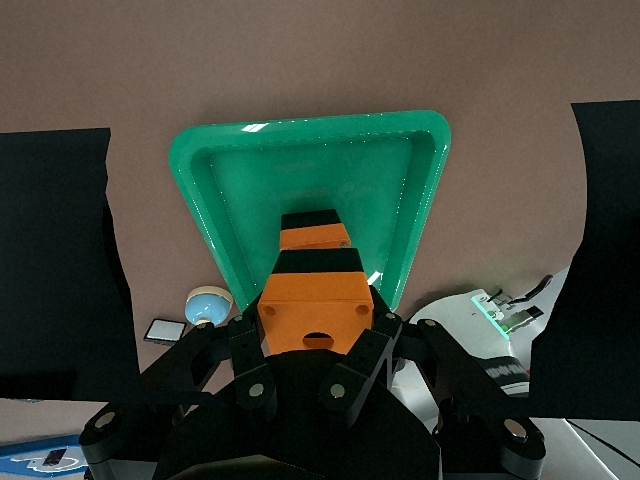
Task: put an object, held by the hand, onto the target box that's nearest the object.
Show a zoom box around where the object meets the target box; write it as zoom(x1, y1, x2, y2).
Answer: zoom(190, 160, 390, 360)
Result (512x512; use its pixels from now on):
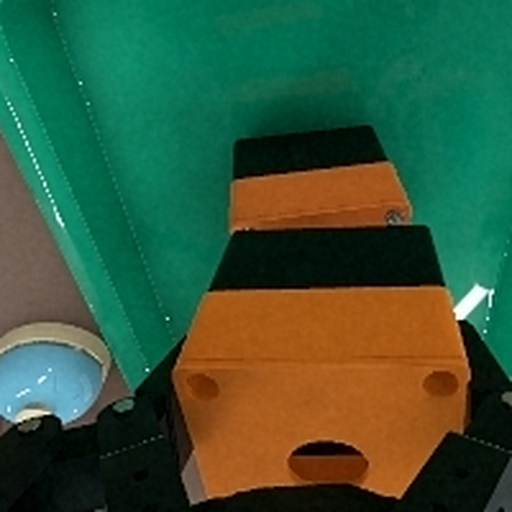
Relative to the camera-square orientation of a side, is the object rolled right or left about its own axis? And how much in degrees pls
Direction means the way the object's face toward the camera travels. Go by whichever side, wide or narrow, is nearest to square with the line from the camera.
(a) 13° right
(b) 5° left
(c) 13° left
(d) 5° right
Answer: b
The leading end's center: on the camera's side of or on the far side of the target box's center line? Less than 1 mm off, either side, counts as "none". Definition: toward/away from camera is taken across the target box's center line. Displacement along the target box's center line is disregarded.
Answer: camera's side
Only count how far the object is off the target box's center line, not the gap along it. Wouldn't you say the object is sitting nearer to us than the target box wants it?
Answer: Yes
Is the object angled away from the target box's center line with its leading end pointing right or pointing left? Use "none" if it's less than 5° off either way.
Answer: right
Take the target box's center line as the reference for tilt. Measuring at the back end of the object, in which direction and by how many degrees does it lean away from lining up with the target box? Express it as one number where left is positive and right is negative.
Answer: +9°
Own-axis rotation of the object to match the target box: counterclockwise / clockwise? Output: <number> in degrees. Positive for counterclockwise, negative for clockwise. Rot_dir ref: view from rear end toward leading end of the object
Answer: 0
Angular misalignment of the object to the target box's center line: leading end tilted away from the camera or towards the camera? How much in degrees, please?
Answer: away, 9°
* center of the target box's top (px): (326, 284)
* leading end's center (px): (335, 310)
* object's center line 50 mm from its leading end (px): (329, 422)
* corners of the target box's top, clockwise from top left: (227, 224), (413, 200), (404, 330), (255, 353)
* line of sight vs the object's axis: 41°
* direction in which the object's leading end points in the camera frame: [0.04, -0.49, 0.87]
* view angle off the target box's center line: 46°
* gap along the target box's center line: 21.8 mm
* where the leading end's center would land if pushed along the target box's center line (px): (327, 270)
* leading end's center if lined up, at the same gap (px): (334, 324)
